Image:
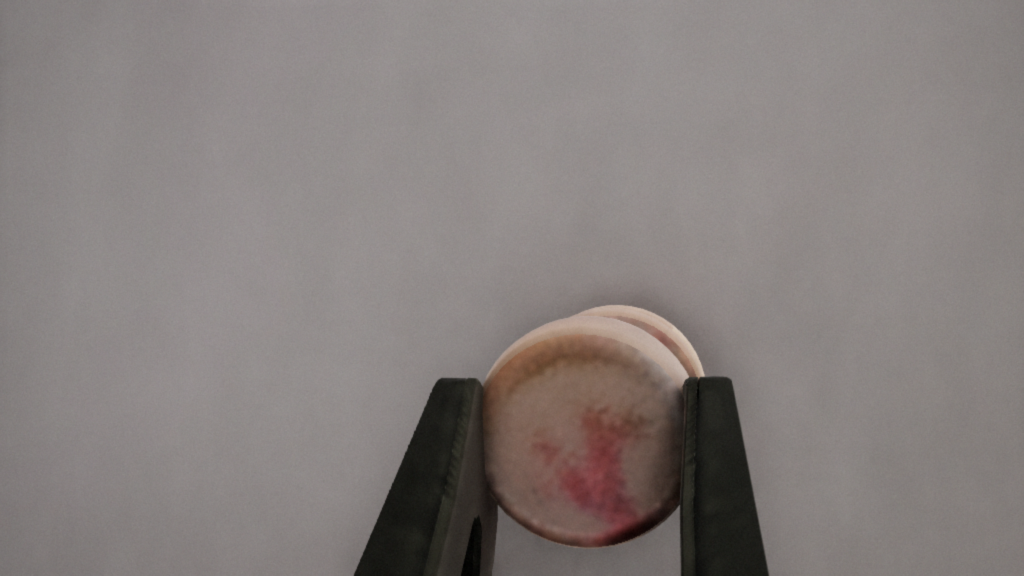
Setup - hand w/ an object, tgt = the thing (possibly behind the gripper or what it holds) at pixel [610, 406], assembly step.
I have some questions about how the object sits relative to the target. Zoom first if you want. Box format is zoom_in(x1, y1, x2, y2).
zoom_in(410, 216, 770, 576)
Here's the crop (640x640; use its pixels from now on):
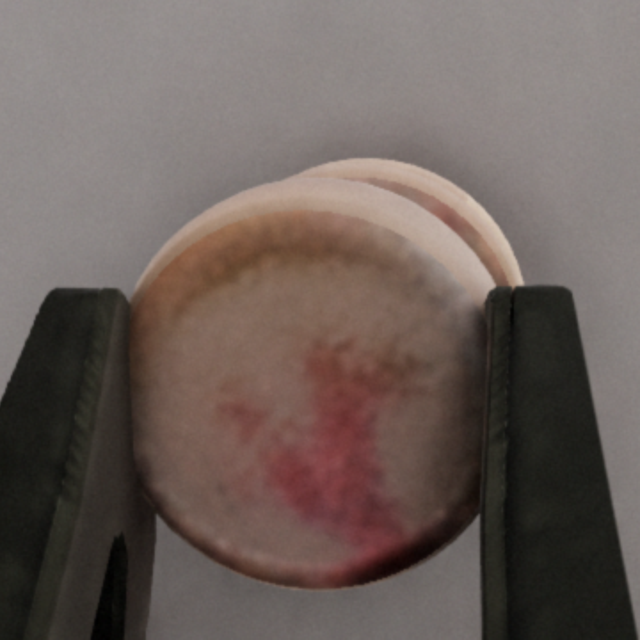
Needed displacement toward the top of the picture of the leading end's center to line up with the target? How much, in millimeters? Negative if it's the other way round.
-1
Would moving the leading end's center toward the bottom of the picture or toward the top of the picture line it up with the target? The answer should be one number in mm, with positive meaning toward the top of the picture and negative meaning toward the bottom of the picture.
-1
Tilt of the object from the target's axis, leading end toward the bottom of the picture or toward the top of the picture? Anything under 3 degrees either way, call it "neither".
Up
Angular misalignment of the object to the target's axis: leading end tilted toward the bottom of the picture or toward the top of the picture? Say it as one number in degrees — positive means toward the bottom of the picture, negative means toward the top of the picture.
-9
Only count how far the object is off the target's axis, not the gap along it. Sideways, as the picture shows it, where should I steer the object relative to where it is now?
Further right
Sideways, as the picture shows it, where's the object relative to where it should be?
Too far left
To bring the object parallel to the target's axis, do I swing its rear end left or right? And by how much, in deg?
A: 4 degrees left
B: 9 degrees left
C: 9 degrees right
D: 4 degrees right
D
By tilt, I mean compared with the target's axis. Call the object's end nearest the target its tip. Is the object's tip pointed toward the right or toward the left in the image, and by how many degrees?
Toward the right, 4°
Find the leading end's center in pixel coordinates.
(323, 360)
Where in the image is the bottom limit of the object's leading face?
(325, 542)
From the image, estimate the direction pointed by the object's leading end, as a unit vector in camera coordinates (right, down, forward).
[0.17, -0.17, 0.97]
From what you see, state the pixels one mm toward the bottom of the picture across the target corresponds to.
12.9
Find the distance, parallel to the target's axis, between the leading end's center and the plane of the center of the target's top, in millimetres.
Unclear when looking along the axis: about 16 to 33 mm. A look from the side would settle it.
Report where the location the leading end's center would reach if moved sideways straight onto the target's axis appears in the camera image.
(351, 375)
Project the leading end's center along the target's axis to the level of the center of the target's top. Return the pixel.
(331, 326)
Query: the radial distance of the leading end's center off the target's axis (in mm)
2 mm
